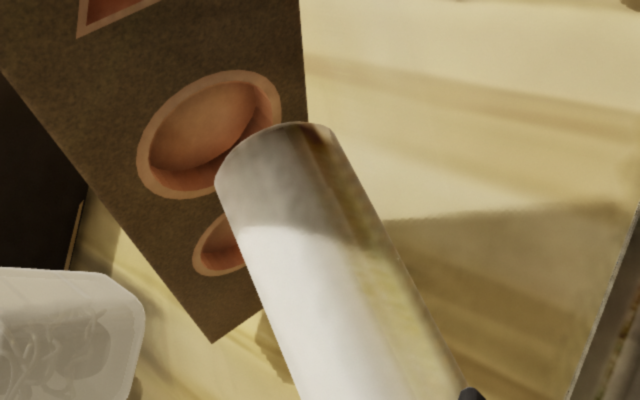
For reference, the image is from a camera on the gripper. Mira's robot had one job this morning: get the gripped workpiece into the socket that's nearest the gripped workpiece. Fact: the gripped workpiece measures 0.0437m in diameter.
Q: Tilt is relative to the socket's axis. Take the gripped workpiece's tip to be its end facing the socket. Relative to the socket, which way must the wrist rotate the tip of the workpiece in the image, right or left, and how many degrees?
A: Left, 14 degrees

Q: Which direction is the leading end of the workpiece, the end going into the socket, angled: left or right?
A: right

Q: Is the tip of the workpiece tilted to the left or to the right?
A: The tip is tilted to the right.

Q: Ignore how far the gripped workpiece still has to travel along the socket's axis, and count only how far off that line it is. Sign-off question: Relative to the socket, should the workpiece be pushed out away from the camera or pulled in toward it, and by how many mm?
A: In toward the camera, 4 mm

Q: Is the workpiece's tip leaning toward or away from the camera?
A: It's leaning toward the camera.

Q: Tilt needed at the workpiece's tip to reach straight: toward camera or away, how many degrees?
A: Away, 5°

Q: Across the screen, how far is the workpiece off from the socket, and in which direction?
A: 12 mm to the right

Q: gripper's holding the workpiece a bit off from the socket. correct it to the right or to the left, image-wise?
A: to the left

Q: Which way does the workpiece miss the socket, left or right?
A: right
